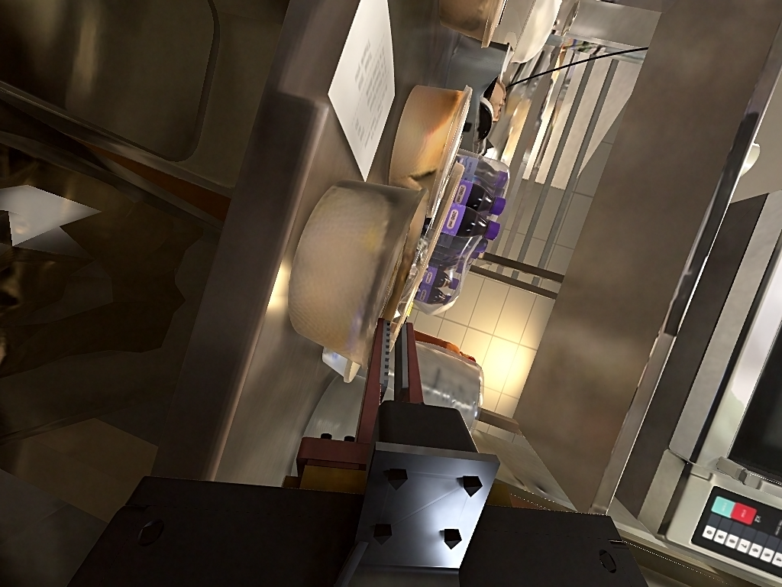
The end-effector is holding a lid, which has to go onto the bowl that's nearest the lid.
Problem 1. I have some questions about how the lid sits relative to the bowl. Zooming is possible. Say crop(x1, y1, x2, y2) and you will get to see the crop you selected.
crop(80, 60, 560, 540)
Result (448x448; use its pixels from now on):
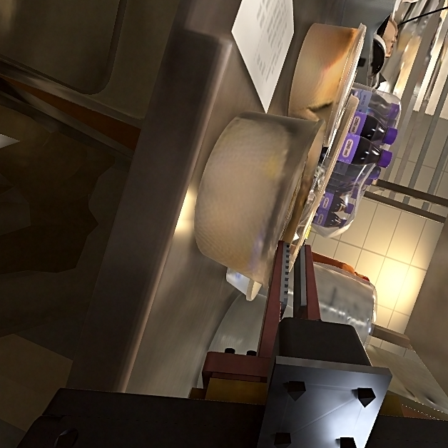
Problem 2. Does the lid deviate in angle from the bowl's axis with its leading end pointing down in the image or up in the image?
up
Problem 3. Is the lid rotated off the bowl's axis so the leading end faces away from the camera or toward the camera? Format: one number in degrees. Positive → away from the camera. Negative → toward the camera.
-1
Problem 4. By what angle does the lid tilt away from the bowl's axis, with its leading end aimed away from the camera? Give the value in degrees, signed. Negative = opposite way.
-1
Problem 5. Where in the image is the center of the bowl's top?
(298, 208)
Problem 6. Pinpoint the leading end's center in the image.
(315, 188)
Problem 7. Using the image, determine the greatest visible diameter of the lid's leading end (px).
192
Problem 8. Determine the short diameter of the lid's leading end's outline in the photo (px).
5
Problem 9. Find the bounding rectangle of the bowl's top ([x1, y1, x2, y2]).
[267, 120, 326, 291]
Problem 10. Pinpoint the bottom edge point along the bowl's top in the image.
(273, 285)
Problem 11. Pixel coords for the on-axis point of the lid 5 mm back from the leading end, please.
(320, 190)
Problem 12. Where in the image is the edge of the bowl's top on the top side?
(326, 124)
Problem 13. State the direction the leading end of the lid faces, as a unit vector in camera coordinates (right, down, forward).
[-0.93, -0.37, 0.08]
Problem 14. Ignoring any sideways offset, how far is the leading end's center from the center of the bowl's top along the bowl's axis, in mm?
8 mm
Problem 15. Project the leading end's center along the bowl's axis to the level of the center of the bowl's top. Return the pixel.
(306, 185)
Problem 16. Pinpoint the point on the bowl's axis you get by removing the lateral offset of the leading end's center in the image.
(307, 211)
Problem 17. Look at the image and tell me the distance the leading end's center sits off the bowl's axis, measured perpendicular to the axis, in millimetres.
20
